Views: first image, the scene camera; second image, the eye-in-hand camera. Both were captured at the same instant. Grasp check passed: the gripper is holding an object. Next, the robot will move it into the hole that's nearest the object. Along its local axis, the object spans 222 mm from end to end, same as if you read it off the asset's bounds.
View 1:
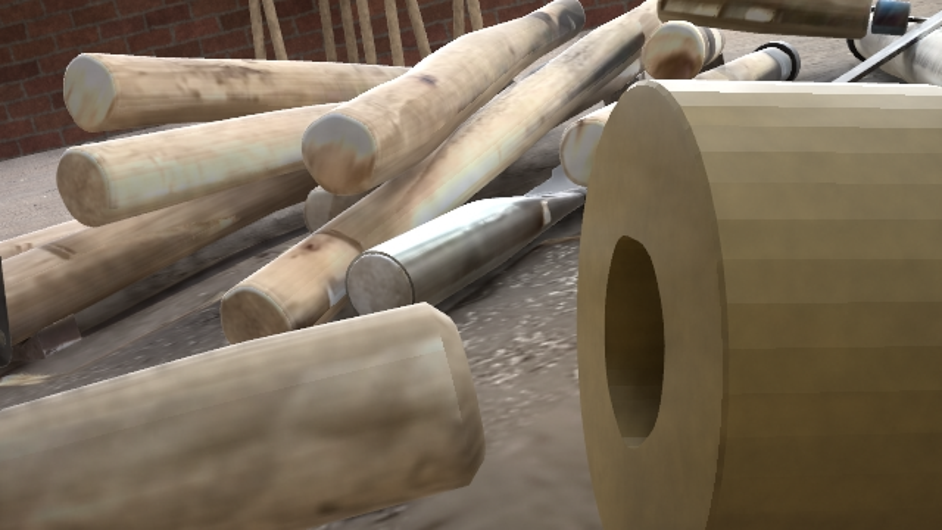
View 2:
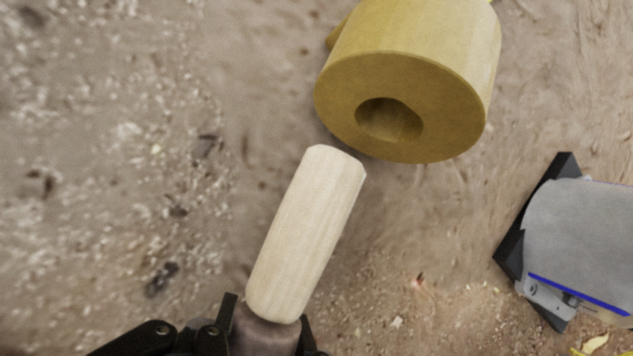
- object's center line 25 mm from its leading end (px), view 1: (348, 417)
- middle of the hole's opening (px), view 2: (387, 122)
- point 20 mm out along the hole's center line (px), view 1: (524, 340)

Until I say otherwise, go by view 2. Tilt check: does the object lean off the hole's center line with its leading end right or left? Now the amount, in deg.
0°
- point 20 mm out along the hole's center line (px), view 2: (377, 150)
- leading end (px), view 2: (337, 154)

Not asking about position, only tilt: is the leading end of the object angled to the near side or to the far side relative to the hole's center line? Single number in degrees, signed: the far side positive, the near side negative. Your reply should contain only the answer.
-14

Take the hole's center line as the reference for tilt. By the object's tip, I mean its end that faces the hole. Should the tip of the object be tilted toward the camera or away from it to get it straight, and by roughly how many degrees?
Away from the camera, 14°
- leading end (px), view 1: (469, 385)
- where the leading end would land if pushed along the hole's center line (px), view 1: (607, 382)
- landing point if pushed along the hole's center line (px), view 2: (353, 115)

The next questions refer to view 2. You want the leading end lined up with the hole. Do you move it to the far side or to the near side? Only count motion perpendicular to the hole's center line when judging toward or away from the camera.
near side

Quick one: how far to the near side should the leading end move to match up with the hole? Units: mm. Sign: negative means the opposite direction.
+4.3
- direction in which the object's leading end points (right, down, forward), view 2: [0.37, -0.93, 0.07]

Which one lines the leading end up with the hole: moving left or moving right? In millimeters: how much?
right, 20.2 mm

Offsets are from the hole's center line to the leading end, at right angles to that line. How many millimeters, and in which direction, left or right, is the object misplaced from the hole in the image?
20.2 mm, left
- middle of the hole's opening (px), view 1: (630, 339)
